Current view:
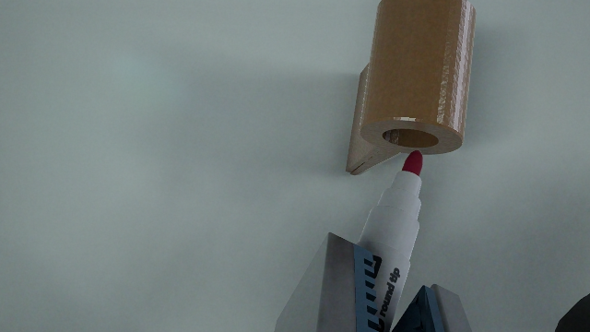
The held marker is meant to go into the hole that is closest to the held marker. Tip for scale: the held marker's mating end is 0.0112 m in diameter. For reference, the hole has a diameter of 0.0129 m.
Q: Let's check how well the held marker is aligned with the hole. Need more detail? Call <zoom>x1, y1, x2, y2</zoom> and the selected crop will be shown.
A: <zoom>290, 92, 530, 332</zoom>
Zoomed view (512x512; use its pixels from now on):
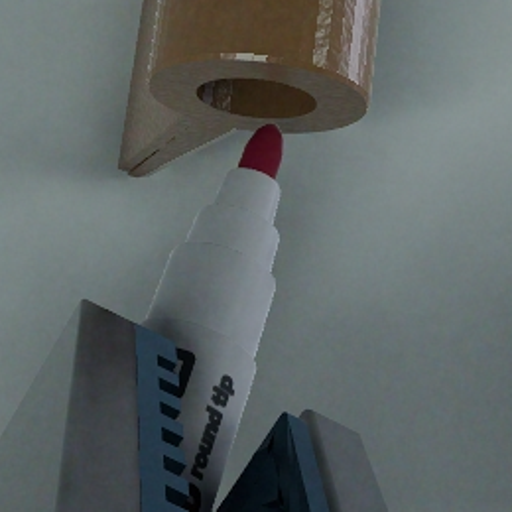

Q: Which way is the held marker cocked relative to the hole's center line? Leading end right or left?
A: right

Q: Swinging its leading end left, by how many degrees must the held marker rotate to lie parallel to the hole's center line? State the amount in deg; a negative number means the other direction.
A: 10

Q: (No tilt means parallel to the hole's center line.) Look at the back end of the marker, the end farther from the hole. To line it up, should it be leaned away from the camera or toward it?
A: Away

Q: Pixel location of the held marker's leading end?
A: [272, 126]

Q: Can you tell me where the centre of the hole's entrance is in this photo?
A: [255, 99]

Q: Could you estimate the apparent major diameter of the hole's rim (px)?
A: 121 px

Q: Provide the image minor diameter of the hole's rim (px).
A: 39 px

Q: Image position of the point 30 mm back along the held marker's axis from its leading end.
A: [186, 376]

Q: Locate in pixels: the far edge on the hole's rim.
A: [253, 117]

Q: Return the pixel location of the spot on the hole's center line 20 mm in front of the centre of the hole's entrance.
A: [233, 279]

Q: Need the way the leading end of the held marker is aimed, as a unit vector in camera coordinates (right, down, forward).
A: [0.37, -0.83, 0.43]

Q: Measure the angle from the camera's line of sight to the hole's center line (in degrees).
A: 71°

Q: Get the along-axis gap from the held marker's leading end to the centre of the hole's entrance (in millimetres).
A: 2.8 mm

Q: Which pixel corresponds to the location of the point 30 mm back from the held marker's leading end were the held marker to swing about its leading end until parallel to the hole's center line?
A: [238, 406]

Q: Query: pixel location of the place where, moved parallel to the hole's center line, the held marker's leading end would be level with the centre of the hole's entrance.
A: [275, 101]

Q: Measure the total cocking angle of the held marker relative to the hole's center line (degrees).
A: 17°
